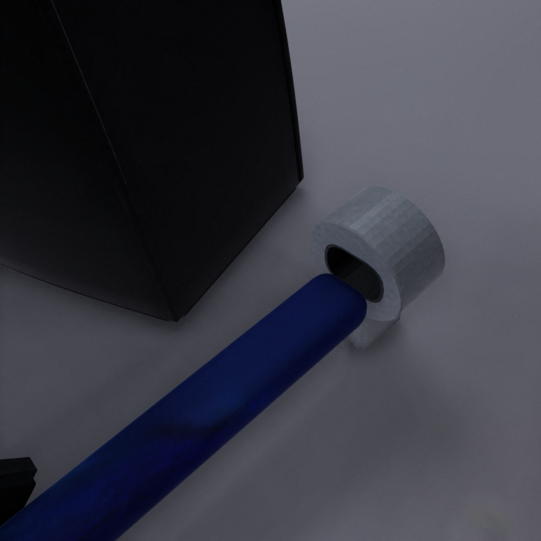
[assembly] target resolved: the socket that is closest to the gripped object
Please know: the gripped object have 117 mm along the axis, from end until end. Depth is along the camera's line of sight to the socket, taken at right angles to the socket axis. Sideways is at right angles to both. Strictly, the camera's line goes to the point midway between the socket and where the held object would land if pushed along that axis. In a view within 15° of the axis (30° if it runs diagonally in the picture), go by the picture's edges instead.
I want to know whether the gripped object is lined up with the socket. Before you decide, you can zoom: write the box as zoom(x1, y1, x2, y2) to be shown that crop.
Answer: zoom(120, 130, 430, 440)
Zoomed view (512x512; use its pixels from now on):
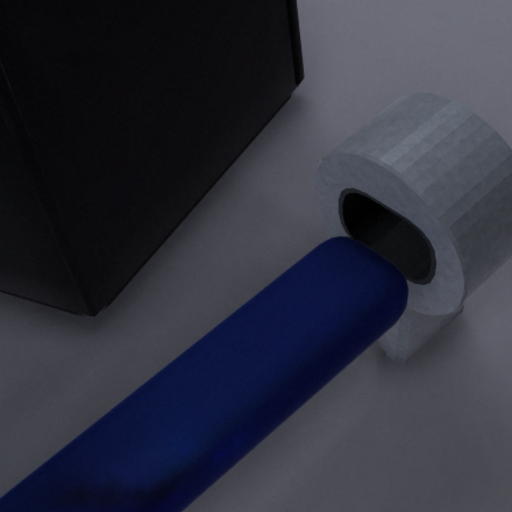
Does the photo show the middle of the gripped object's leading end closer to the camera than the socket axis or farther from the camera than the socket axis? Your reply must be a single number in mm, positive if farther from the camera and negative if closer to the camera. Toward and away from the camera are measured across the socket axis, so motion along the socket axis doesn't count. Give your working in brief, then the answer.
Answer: Leading end at (380, 264), socket at (385, 236)
Gap along the axis ≈ 1.3 mm
Pushed straight in, it lands at (385, 260)
Its miss has a component of 15.5 px farther from the camera
Scale that way ≈ 2.77 px/mm
Offset = 15.5 / 2.77 = 5.6 mm
Final answer: 5.6
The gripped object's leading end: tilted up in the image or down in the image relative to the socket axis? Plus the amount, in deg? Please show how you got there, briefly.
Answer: Leading end at (380, 264)
50 mm back along its center line: (152, 455)
If it were straight, that would be at (154, 459)
The difference has a component of 5.0 px up in the image
At about 6.72 px/mm, that's 5.0 / 6.72 = 0.7 mm
Its back end leans asin(0.7 / 50) = 1° that way, so its leading end points down in the image
Final answer: 1 degree down
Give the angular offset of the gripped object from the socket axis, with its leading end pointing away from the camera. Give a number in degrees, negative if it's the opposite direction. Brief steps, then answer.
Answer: Leading end at (380, 264)
50 mm back along its center line: (152, 455)
If it were straight, that would be at (154, 459)
The difference has a component of 0.8 px closer to the camera
At about 1.0 px/mm, that's 0.8 / 1.0 = 0.8 mm
Its back end leans asin(0.8 / 50) = 1° that way, so its leading end points farther from the camera
Final answer: 1
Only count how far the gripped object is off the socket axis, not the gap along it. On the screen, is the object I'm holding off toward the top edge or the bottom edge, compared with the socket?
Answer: bottom
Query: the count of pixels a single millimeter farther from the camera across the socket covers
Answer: 2.9
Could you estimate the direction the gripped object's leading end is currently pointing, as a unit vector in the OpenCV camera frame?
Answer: [0.74, -0.56, 0.38]
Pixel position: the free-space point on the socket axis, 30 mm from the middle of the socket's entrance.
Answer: (253, 348)
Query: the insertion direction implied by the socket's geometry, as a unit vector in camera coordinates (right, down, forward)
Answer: [0.73, -0.57, 0.37]
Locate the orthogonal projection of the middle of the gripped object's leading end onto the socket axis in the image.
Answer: (379, 240)
